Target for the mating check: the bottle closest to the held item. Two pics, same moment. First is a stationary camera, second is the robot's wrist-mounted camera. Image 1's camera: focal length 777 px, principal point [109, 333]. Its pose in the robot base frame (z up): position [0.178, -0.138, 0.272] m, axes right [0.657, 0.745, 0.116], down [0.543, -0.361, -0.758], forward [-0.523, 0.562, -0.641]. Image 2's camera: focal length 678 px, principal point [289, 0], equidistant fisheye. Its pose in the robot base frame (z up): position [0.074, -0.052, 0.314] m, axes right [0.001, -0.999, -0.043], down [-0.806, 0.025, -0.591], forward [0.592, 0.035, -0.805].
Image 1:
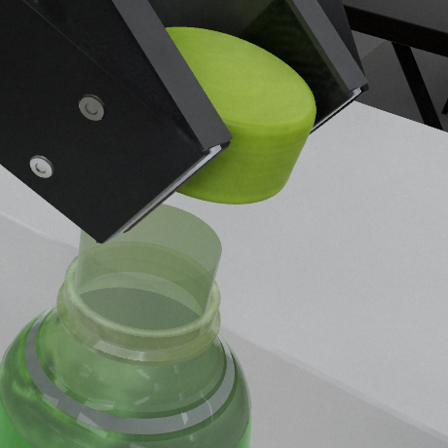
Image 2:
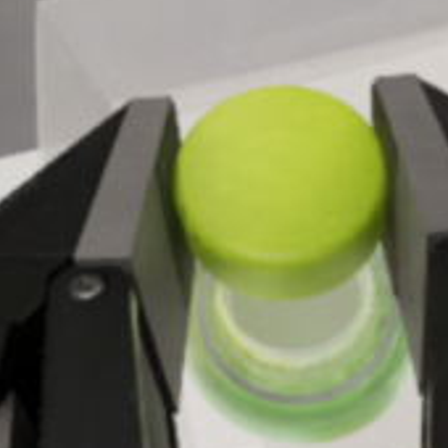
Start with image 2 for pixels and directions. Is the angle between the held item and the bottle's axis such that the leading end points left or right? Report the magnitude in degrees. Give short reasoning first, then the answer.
Leading end at [284, 208]
10 mm back along its center line: [279, 174]
If it were straight, that would be at [280, 185]
The difference has a component of 1.3 px left
At about 7.36 px/mm, that's 1.3 / 7.36 = 0.2 mm
Its top leans asin(0.2 / 10) = 1° that way, so its leading end points right
Answer: 1° right
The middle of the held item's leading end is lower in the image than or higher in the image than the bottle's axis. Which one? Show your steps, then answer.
Leading end at [284, 208], bottle at [292, 278]
Gap along the axis ≈ 21.3 mm
Pushed straight on, it lands at [290, 246]
Its miss has a component of 32.5 px up in the image
Scale that way ≈ 5.4 px/mm
Offset = 32.5 / 5.4 = 6.0 mm
Answer: higher
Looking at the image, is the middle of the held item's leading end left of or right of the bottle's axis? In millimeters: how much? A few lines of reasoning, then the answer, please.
Leading end at [284, 208], bottle at [292, 278]
Gap along the axis ≈ 21.3 mm
Pushed straight on, it lands at [290, 246]
Its miss has a component of 2.6 px left
Scale that way ≈ 5.71 px/mm
Offset = 2.6 / 5.71 = 0.5 mm
Answer: 0.5 mm left
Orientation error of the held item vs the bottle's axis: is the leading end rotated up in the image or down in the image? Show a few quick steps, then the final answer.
Leading end at [284, 208]
10 mm back along its center line: [279, 174]
If it were straight, that would be at [280, 185]
The difference has a component of 11.4 px up in the image
At about 6.79 px/mm, that's 11.4 / 6.79 = 1.7 mm
Its top leans asin(1.7 / 10) = 10° that way, so its leading end points down in the image
Answer: down
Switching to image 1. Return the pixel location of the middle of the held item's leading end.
[199, 143]
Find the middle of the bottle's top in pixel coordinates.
[151, 238]
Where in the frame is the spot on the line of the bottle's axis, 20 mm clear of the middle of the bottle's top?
[169, 135]
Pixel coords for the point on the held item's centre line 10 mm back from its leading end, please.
[221, 87]
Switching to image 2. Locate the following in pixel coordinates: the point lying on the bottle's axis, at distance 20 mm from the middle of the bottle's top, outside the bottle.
[287, 249]
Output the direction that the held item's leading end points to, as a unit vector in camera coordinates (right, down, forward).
[0.06, 0.72, 0.69]
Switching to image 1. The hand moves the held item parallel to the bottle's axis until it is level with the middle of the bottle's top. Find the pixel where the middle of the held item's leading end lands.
[176, 254]
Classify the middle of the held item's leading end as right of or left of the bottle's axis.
right
